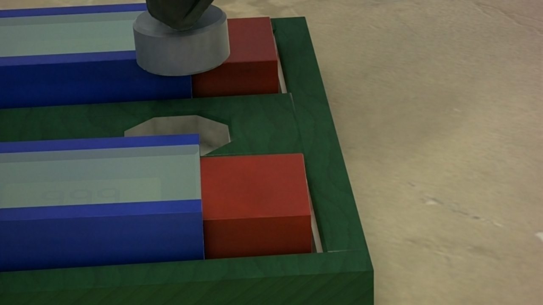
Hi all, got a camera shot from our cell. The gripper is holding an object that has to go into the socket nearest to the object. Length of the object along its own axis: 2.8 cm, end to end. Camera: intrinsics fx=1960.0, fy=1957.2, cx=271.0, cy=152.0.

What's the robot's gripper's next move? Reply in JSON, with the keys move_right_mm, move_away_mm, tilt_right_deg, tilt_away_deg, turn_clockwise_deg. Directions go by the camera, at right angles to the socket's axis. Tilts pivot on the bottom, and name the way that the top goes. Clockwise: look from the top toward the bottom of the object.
{"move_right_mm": -2.9, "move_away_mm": -10.0, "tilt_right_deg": 3, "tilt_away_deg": -1, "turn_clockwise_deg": 0}
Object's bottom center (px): [183, 59]
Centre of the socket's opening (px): [176, 134]
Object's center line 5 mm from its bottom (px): [181, 42]
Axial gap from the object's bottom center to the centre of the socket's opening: 18 mm
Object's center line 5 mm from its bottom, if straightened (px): [182, 42]
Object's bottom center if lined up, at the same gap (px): [173, 73]
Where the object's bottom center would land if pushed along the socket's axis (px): [186, 119]
